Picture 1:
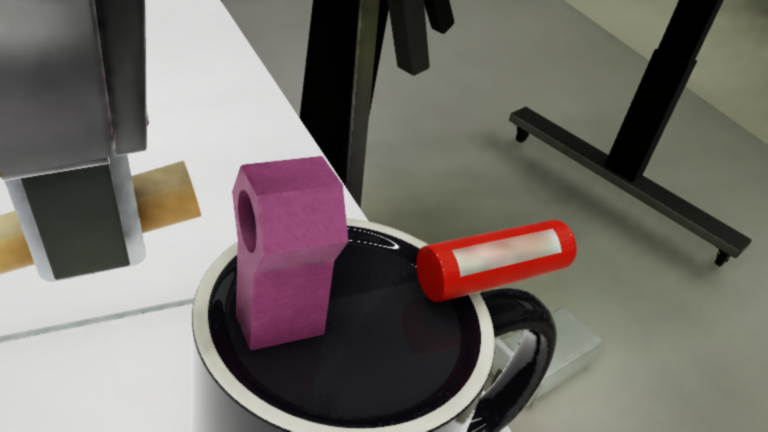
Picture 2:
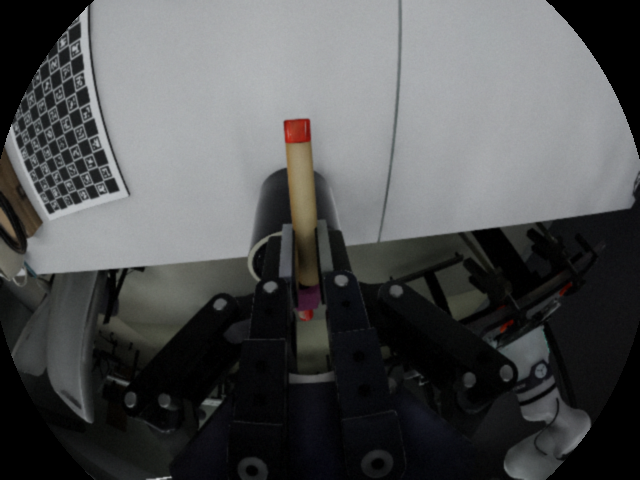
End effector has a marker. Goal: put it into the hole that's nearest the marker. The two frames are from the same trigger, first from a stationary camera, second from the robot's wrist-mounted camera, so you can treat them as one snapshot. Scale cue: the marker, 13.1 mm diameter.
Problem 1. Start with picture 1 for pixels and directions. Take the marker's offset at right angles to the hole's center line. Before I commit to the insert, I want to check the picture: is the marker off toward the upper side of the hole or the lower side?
It's off toward the upper side in the picture.
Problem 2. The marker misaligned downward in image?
No
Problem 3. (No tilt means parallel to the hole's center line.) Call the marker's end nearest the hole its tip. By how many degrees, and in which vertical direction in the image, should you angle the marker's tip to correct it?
10° down
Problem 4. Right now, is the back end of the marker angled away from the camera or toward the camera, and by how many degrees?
Away from the camera, 8 degrees
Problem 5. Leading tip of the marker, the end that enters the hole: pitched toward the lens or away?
Toward the lens
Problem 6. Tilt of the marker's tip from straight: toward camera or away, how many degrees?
Toward, 8°
